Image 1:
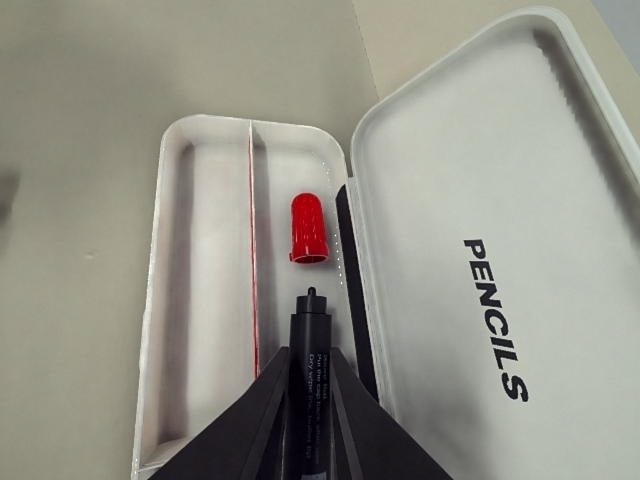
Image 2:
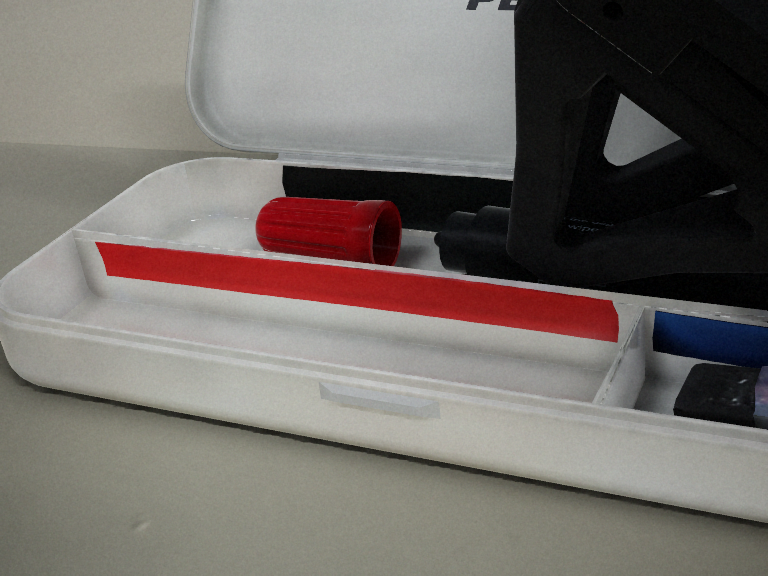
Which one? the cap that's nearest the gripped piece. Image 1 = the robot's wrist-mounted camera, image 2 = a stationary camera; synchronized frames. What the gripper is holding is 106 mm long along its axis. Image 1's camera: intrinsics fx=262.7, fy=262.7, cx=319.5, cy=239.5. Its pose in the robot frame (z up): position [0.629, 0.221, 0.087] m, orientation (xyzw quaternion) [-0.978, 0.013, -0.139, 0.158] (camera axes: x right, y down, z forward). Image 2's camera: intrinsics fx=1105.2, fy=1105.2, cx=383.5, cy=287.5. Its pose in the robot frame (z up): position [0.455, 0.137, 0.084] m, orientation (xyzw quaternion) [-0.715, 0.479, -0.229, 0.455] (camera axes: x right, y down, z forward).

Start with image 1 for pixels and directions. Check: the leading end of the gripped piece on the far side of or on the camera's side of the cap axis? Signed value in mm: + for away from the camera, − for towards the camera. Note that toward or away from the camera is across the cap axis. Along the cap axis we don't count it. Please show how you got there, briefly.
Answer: Image 1: leading end at (312, 286), cap at (310, 259)
Image 2: leading end at (434, 238), cap at (386, 239)
Let g be the gap along the axis, d the offset away from image 1's camera, and s the offset to the right in image 1
s ≈ -0.4 mm
In image 1 it looks 12.1 mm out along the axis: 0.97 g + 0.23 d = 12.1
In image 2 it looks -1.4 mm across the axis (down is positive): 0.72 d - 0.69 s = -1.4
Solving: g = 13.0 mm, d = -2.3 mm
Answer: -2.3
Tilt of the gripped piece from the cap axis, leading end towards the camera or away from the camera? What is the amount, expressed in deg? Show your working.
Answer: If it were straight, the gripped piece would be seen about 82° from end-on
It's seen about 80° from end-on
Its rear end leans 82 - 80 = 2° towards the camera, so its leading end points away from the camera
Answer: 2° away
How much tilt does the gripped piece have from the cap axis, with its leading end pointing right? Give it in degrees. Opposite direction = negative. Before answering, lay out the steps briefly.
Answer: Leading end at (312, 286)
50 mm back along its center line: (308, 414)
If it were straight, that would be at (322, 412)
The difference has a component of 14.3 px left
At about 2.55 px/mm, that's 14.3 / 2.55 = 5.6 mm
Its rear end leans asin(5.6 / 50) = 6° that way, so its leading end points right
Answer: 6
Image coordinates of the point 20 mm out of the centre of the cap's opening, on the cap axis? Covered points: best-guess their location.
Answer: (314, 302)
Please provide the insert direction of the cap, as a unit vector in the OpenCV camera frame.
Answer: [-0.09, -0.95, 0.30]
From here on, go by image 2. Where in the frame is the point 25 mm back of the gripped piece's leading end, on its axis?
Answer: (534, 254)
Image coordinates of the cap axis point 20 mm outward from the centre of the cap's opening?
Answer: (465, 247)
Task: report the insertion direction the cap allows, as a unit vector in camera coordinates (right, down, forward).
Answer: [-0.90, -0.12, 0.41]
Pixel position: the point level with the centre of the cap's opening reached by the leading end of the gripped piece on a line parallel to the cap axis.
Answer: (383, 232)
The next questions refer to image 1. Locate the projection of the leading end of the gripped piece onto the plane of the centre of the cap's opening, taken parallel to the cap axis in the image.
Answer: (309, 258)
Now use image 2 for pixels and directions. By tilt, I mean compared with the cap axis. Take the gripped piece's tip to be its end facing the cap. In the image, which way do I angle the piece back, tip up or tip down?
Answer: Tip down
